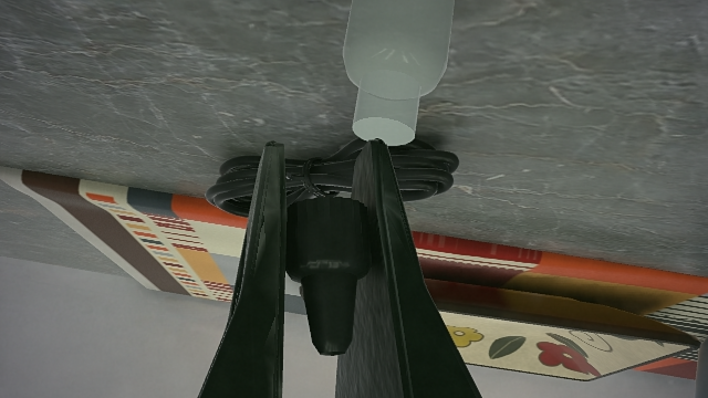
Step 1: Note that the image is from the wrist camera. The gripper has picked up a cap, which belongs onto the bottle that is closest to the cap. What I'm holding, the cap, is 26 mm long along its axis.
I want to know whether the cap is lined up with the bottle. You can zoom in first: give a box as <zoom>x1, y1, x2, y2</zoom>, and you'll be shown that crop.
<zoom>180, 28, 550, 398</zoom>
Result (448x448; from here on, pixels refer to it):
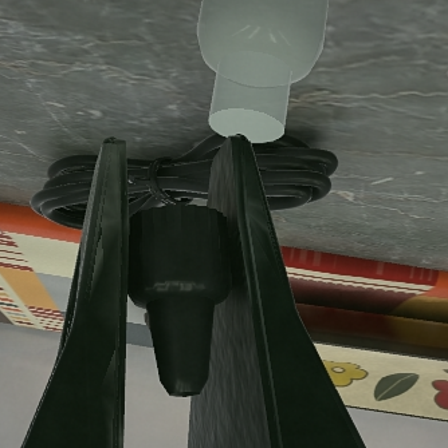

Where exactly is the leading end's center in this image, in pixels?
[176, 222]

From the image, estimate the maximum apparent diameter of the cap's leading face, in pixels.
102 px

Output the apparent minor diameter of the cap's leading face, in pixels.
35 px

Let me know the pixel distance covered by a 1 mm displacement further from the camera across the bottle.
2.8

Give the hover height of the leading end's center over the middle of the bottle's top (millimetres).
15.9 mm

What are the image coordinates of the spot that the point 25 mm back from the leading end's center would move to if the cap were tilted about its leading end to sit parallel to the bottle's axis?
[146, 389]

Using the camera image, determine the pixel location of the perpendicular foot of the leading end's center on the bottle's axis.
[231, 224]

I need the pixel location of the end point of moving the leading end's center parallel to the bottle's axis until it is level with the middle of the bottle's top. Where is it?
[192, 127]

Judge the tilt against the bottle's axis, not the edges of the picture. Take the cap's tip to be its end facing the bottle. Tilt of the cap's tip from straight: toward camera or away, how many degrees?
Away, 2°

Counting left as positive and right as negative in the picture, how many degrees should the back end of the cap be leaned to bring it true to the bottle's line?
12°

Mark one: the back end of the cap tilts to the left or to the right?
right

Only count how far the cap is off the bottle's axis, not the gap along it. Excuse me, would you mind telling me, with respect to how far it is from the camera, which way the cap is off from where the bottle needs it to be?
Too far from the camera
